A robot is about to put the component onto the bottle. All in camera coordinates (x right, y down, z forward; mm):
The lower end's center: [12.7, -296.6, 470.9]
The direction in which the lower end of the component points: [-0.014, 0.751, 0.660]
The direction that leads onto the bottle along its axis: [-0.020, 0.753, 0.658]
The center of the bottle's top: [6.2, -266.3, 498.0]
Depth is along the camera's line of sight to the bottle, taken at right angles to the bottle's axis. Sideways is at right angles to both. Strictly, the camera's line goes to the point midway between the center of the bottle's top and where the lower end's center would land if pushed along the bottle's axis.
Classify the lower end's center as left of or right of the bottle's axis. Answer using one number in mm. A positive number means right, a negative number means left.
+6
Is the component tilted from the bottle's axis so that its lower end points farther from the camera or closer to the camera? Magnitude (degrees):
0.2° farther
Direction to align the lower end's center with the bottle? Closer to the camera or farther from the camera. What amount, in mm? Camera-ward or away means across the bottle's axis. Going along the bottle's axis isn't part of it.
0 mm
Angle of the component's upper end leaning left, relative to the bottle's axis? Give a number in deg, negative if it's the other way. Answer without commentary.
+0.4
